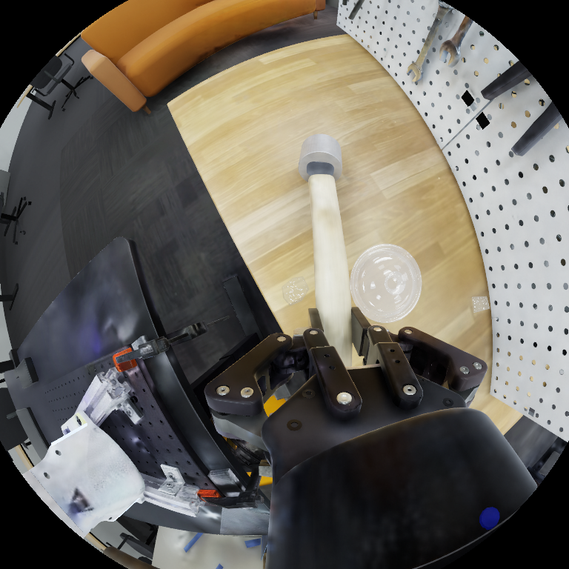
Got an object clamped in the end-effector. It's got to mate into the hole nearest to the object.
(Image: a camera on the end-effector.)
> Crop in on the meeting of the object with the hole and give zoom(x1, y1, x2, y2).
zoom(270, 150, 400, 280)
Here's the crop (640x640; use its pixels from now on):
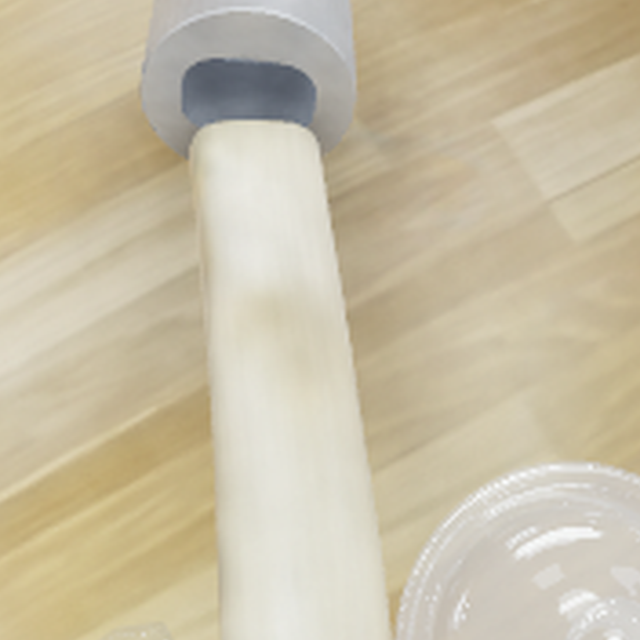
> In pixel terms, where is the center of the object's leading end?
[252, 149]
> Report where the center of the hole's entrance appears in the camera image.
[248, 98]
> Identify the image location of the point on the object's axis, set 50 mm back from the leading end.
[276, 332]
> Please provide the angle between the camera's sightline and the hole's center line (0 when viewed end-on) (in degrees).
36.0°
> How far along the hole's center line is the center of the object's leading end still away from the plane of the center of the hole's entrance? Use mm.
2.4 mm
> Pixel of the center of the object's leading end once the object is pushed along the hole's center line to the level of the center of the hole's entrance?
[253, 142]
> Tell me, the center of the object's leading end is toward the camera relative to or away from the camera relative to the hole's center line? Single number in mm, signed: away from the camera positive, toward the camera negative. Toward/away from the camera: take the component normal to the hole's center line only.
11.9
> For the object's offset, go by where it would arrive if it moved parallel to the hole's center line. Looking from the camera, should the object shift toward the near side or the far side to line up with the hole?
Near side
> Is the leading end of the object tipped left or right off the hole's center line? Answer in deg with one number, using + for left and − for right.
7.3
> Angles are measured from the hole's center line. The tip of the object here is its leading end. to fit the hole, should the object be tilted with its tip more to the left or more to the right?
right
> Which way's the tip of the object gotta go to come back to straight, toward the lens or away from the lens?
Away
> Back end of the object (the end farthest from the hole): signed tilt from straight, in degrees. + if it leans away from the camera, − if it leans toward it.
5.4°
